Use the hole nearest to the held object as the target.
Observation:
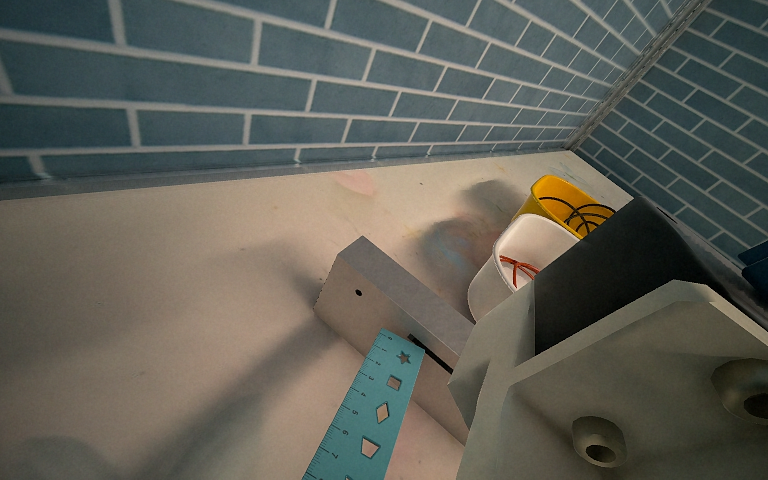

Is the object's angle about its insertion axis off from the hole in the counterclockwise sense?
Yes.
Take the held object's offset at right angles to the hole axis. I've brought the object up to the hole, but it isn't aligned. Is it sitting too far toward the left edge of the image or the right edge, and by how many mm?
The left edge, 20.9 mm
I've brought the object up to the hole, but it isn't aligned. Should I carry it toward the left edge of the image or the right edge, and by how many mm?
The right edge, 20.9 mm
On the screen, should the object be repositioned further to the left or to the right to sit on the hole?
It should be repositioned further to the right.
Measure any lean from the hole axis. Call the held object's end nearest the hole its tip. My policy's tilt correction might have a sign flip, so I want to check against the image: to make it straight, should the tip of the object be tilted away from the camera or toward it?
The tip should be tilted toward the camera.
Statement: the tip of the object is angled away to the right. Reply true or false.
false
